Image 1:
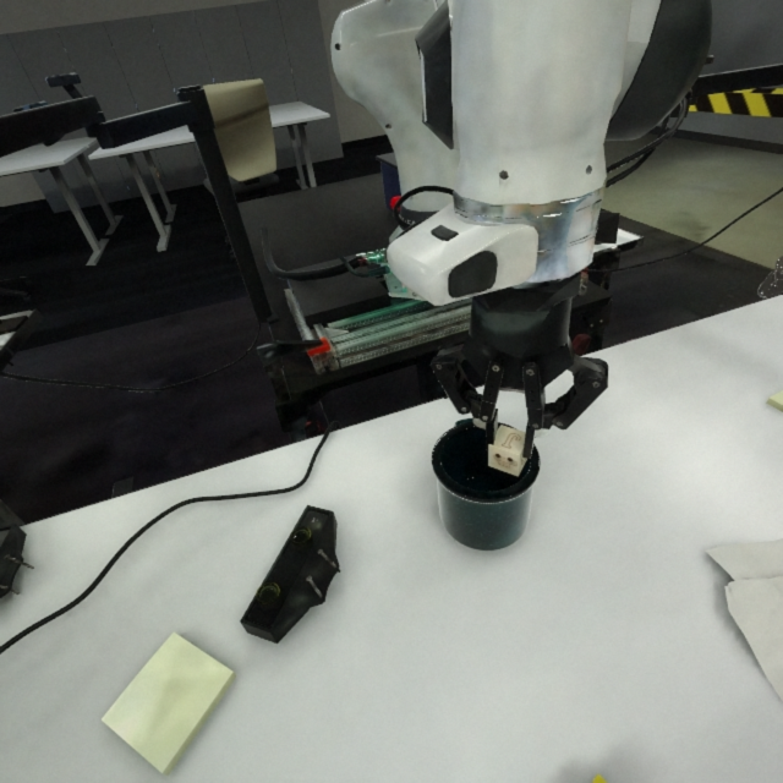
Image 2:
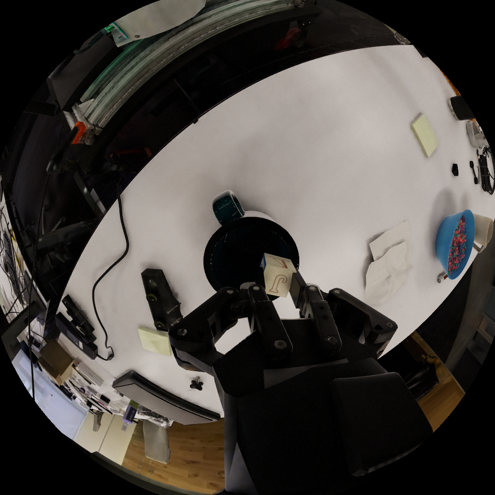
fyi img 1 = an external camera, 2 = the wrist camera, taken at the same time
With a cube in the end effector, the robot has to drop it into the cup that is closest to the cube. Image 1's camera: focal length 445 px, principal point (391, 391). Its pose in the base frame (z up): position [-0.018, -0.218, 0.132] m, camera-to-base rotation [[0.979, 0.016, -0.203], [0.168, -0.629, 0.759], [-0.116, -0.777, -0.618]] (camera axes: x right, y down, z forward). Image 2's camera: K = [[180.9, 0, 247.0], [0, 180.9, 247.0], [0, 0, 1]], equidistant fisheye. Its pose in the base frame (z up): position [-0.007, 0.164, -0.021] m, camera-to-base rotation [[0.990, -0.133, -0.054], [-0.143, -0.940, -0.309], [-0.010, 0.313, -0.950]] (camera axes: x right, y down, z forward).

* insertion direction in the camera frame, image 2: [0.01, -0.31, 0.95]
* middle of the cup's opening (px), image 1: (484, 456)
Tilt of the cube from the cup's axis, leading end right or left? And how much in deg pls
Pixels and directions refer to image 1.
0°
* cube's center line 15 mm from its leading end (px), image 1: (509, 450)
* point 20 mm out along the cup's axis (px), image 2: (251, 274)
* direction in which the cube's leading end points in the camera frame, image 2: [0.02, -0.32, 0.95]
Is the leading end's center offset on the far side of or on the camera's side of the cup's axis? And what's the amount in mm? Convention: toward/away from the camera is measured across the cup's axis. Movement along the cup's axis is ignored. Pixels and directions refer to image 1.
4.5 mm to the camera's side
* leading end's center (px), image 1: (508, 460)
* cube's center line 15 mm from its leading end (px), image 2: (274, 274)
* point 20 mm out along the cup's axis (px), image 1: (484, 441)
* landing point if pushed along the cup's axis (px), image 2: (273, 268)
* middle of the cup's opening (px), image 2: (251, 266)
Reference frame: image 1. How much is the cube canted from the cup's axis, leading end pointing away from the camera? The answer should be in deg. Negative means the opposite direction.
+1
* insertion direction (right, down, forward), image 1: [0.12, 0.78, 0.62]
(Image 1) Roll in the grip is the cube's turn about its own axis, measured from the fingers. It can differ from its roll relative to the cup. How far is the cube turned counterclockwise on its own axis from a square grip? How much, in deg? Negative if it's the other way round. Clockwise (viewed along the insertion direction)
-13
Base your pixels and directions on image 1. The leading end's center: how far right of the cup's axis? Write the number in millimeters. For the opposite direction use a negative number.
+22.6
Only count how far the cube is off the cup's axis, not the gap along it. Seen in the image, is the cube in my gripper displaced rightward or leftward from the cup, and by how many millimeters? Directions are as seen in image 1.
Rightward, 22.6 mm
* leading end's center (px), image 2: (273, 268)
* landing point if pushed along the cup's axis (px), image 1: (508, 461)
